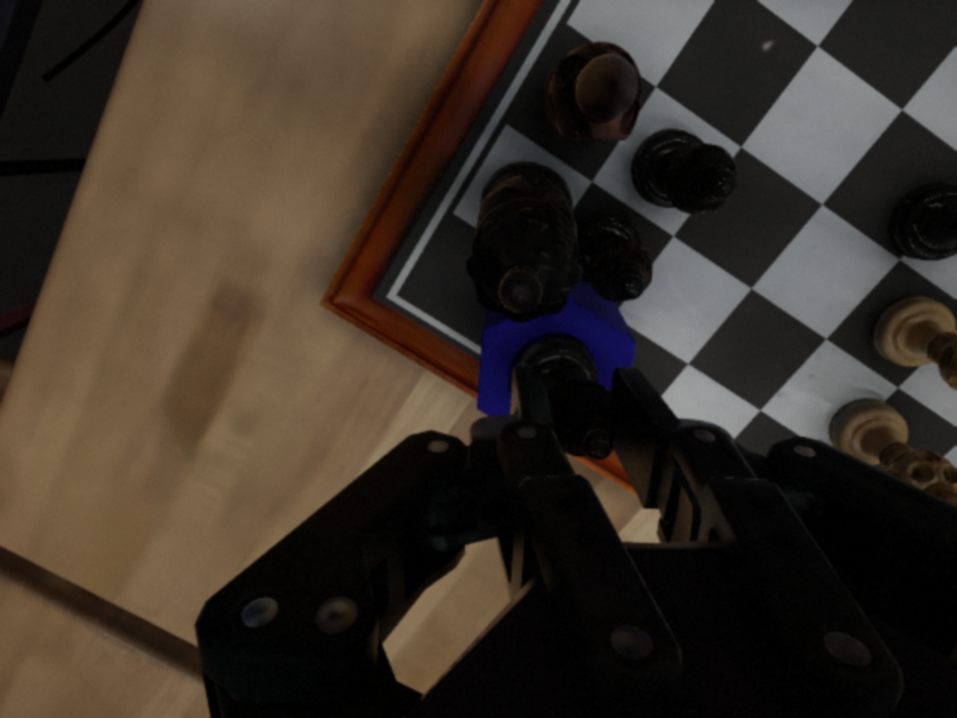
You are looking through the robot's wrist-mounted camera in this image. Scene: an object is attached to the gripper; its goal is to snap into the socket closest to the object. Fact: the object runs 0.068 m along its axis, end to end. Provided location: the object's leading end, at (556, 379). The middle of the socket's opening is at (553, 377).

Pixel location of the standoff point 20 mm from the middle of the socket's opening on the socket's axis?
(556, 401)

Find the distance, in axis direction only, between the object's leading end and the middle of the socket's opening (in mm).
4.6

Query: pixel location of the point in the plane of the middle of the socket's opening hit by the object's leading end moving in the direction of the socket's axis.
(555, 374)

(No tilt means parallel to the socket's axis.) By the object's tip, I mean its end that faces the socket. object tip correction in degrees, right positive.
7

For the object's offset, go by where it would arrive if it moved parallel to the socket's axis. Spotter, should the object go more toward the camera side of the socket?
No

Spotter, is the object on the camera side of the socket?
Yes

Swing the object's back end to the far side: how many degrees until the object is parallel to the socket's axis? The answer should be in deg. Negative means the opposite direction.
9
